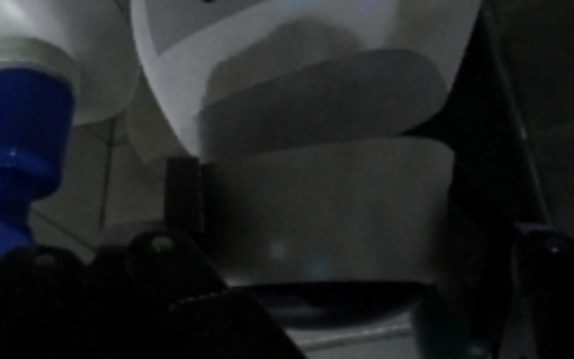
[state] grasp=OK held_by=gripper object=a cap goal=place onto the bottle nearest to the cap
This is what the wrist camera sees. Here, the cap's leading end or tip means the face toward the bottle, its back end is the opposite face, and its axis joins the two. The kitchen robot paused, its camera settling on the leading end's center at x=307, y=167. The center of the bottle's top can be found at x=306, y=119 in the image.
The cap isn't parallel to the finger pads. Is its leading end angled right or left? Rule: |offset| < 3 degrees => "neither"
neither
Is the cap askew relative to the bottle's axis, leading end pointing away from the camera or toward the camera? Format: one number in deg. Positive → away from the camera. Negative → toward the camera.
-19.8
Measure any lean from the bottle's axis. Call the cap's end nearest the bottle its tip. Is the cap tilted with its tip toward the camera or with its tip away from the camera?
It's tilted 19.8° with its tip toward the camera.
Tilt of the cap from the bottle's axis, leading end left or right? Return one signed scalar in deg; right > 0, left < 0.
+1.1
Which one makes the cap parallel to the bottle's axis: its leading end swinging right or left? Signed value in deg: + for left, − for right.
+1.1
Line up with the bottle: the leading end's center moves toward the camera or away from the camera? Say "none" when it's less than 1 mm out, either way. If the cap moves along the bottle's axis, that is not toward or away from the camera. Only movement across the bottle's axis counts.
Toward
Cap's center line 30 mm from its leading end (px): x=314, y=307
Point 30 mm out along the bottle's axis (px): x=314, y=238
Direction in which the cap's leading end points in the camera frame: [0.01, -0.97, 0.26]
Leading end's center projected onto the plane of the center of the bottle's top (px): x=304, y=125
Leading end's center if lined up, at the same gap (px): x=308, y=160
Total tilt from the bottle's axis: 19.9 degrees
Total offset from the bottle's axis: 2 mm
